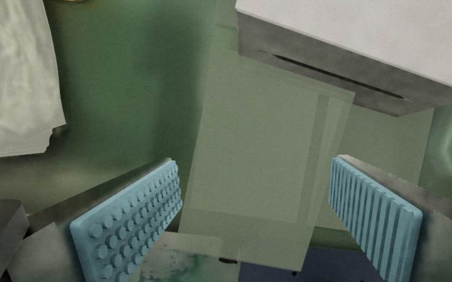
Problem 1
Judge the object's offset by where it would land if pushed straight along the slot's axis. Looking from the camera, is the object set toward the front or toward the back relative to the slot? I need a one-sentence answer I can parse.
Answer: It is set toward the front.
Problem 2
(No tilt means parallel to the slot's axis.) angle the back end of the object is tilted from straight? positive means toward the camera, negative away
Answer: -4.7°
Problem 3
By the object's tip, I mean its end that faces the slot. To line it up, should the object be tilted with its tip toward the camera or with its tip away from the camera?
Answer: Tilt it 4.7° with its tip away from the camera.
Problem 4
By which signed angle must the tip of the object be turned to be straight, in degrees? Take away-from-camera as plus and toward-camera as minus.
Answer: +4.7°
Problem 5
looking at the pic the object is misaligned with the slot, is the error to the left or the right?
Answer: to the left
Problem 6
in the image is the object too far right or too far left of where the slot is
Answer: too far left
